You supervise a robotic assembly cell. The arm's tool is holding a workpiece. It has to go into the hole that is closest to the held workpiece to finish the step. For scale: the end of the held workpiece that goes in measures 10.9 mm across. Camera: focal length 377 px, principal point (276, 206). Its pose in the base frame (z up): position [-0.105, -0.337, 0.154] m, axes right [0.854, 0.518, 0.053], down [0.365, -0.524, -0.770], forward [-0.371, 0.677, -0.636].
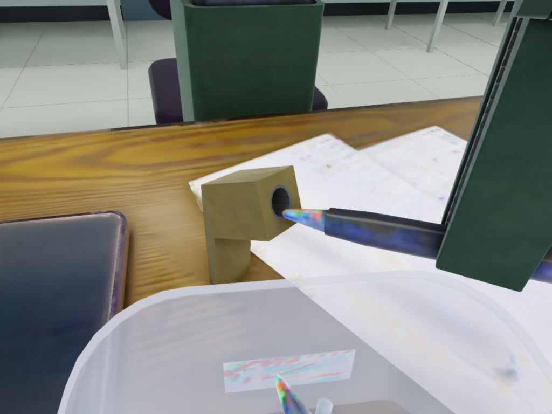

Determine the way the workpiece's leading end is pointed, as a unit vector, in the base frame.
[-0.98, -0.13, -0.16]
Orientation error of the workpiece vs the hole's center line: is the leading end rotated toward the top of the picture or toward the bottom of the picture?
Up
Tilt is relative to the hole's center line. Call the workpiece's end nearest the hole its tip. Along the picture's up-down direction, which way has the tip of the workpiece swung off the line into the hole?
Upward
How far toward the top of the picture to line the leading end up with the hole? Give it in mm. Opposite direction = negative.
4.1
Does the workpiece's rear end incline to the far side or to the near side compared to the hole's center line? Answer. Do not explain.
Far side
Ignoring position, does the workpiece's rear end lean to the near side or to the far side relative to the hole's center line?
Far side
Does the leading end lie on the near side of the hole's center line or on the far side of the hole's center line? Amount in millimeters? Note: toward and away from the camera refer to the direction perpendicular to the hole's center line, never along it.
Near side, 0.9 mm
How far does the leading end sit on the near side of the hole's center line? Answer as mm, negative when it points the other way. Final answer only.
0.9
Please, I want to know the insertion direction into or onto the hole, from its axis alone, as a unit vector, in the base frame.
[-0.90, 0.00, -0.43]
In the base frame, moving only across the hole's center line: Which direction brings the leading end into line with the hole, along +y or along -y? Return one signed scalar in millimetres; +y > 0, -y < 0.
2.9
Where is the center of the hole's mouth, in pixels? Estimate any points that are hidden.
(280, 202)
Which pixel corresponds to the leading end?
(282, 212)
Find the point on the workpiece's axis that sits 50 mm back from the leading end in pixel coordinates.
(419, 238)
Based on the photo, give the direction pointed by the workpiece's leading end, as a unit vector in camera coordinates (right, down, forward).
[-0.91, -0.16, 0.38]
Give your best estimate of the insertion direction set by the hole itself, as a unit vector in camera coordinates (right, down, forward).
[-0.79, 0.01, 0.61]
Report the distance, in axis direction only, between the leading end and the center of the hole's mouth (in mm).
1.4 mm
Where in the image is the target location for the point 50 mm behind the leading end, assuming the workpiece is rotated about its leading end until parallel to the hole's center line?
(414, 213)
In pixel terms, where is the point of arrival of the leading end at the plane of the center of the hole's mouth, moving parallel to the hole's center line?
(279, 212)
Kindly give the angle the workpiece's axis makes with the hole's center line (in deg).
18 degrees
